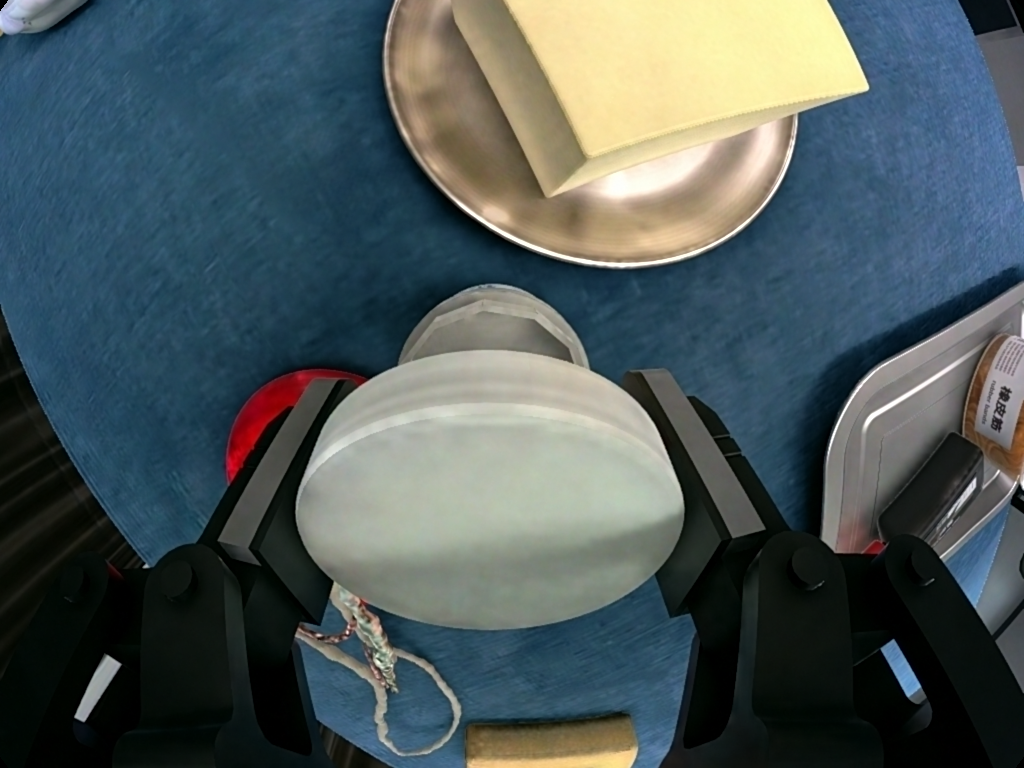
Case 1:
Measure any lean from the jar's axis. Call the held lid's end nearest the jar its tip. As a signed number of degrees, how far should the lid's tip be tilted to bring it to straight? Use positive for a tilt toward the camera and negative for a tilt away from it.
-19°
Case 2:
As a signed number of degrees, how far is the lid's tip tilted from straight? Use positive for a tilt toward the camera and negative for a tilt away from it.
+19°
